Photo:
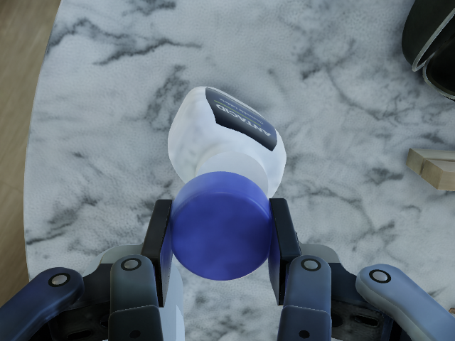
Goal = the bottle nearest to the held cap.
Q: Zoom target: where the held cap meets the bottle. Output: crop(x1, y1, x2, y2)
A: crop(100, 80, 320, 300)
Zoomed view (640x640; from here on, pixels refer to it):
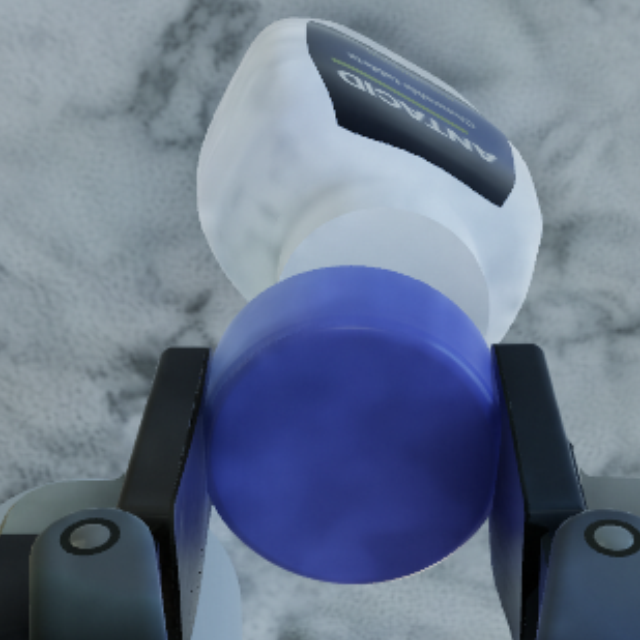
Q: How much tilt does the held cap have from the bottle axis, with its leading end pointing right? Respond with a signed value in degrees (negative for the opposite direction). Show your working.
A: Leading end at (353, 399)
10 mm back along its center line: (353, 438)
If it were straight, that would be at (355, 434)
The difference has a component of 2.7 px left
At about 7.88 px/mm, that's 2.7 / 7.88 = 0.3 mm
Its rear end leans asin(0.3 / 10) = 2° that way, so its leading end points right
Final answer: 2
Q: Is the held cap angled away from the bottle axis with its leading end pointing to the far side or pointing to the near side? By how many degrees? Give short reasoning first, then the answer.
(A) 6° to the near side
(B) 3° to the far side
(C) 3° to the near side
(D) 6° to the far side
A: Leading end at (353, 399)
10 mm back along its center line: (353, 438)
If it were straight, that would be at (355, 434)
The difference has a component of 4.5 px to the far side
At about 7.02 px/mm, that's 4.5 / 7.02 = 0.6 mm
Its rear end leans asin(0.6 / 10) = 3° that way, so its leading end points to the near side
Final answer: C
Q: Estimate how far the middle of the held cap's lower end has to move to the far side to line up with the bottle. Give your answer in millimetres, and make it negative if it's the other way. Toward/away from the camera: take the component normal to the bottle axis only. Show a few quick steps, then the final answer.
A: Leading end at (353, 399), bottle at (381, 313)
Gap along the axis ≈ 34.8 mm
Pushed straight on, it lands at (348, 303)
Its miss has a component of 12.6 px to the near side
Scale that way ≈ 5.74 px/mm
Offset = 12.6 / 5.74 = 2.2 mm
Final answer: 2.2
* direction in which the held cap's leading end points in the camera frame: [-0.01, -0.40, 0.92]
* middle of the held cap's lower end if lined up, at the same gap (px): (392, 410)
